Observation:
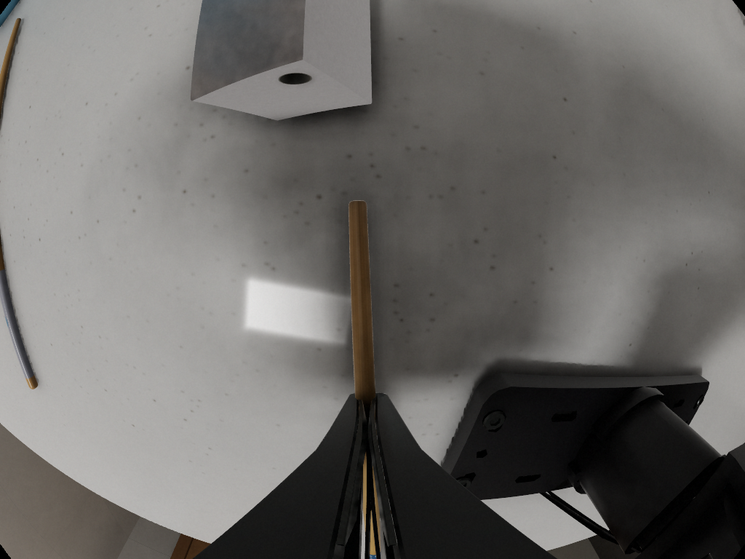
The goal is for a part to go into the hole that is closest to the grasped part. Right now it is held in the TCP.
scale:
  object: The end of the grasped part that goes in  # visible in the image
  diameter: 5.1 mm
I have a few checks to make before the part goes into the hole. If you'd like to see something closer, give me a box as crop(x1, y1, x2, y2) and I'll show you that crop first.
crop(130, 0, 490, 360)
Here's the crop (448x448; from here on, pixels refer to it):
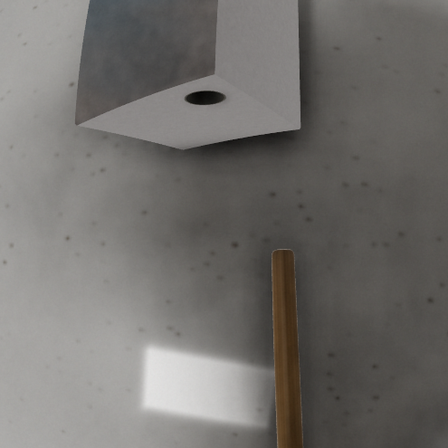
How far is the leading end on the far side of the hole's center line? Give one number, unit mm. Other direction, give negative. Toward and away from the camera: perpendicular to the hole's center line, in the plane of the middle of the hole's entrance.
6.4
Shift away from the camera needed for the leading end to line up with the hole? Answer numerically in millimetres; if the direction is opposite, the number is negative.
-6.4
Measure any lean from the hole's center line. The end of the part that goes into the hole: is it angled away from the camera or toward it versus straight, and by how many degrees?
Toward the camera, 2.3°
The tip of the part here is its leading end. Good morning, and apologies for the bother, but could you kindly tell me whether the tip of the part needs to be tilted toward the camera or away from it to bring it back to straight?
Away
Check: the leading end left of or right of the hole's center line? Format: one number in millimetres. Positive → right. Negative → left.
13.4
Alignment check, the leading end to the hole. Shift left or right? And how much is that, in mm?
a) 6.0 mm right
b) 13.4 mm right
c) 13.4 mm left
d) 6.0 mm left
c
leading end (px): [282, 249]
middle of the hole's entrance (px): [205, 98]
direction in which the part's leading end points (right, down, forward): [-0.02, -0.95, -0.30]
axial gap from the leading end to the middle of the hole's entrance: 27.5 mm
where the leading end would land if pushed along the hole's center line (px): [280, 108]
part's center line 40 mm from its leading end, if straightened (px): [288, 443]
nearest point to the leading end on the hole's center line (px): [206, 253]
